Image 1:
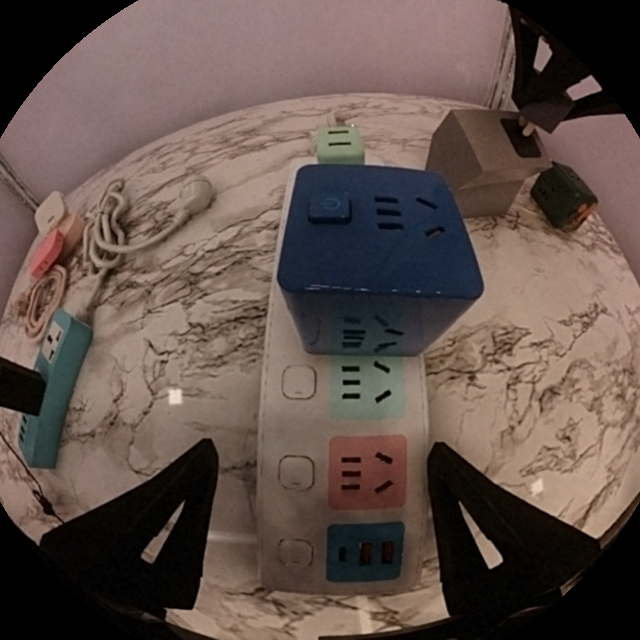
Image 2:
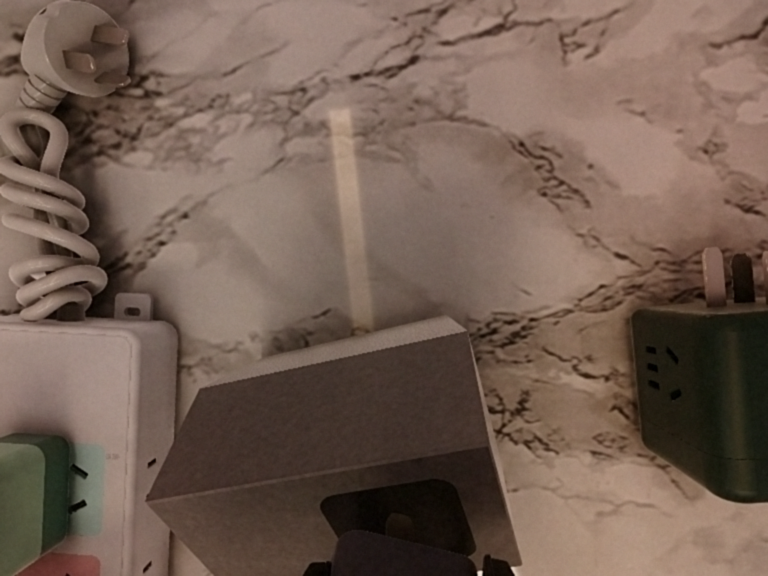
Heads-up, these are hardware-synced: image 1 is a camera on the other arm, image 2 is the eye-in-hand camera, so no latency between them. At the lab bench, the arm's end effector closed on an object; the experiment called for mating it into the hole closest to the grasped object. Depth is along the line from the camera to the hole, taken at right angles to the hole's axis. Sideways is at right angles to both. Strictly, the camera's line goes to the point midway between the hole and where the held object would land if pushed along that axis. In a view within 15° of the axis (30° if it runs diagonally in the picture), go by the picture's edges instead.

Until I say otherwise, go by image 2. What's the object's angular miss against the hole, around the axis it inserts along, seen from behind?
32 degrees clockwise
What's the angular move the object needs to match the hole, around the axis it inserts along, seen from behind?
32 degrees counterclockwise
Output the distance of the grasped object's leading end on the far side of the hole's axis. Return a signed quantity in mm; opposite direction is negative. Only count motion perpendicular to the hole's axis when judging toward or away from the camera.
-4
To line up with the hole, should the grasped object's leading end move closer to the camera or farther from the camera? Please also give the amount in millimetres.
Farther, 4 mm
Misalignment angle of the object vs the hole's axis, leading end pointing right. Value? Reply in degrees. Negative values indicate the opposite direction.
0
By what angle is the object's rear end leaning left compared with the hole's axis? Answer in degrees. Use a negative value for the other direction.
0
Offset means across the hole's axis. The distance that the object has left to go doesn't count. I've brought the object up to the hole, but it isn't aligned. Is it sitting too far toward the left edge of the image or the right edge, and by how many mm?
The left edge, 2 mm
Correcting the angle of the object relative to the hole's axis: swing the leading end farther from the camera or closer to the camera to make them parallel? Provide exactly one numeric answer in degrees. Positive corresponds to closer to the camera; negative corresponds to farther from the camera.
18
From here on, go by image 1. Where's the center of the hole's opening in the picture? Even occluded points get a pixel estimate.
(521,137)
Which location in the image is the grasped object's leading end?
(522,129)
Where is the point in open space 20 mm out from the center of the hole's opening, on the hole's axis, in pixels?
(537,126)
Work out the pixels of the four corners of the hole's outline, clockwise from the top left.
(497,118), (524,119), (543,157), (518,158)
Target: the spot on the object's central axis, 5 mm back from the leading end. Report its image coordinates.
(525,125)
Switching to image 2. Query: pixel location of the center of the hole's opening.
(400,528)
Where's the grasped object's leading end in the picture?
(392,538)
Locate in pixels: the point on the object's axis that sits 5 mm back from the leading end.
(392,556)
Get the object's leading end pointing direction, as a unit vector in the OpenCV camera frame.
[0.02, -0.25, 0.97]
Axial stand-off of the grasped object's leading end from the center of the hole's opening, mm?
5 mm
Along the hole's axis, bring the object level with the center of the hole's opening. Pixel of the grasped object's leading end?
(392,518)
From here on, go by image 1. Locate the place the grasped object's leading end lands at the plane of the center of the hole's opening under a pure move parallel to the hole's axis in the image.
(518,132)
